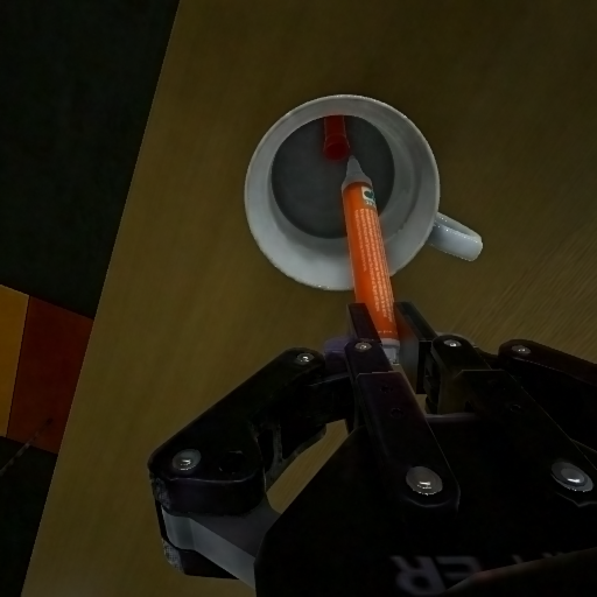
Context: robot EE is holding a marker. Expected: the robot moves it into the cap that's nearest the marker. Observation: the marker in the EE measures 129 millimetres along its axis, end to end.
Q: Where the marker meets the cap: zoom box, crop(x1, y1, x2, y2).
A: crop(280, 100, 400, 220)
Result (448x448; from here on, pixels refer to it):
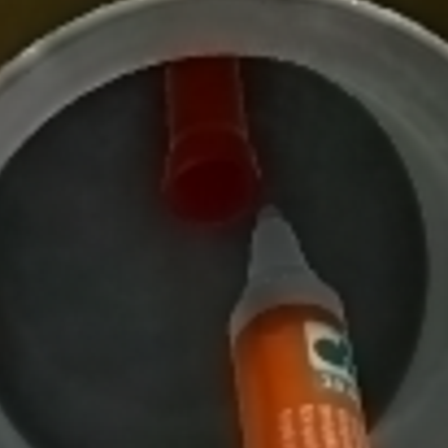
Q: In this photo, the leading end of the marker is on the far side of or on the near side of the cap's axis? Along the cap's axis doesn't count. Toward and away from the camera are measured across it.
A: near side
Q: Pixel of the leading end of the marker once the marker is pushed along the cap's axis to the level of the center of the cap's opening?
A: (264, 171)
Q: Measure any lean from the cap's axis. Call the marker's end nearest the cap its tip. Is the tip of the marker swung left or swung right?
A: It's swung left.
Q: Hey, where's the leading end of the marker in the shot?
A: (268, 212)
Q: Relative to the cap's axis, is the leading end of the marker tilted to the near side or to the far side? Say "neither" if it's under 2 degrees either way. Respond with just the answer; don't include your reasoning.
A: far side
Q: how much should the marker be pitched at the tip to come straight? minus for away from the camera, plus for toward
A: +8.6°
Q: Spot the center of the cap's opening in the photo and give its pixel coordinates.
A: (212, 190)
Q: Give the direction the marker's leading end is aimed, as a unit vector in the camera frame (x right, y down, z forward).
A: [-0.03, -0.83, 0.55]
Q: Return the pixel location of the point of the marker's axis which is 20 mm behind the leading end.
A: (282, 299)
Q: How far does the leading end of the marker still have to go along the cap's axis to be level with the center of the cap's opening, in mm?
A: 8.6 mm
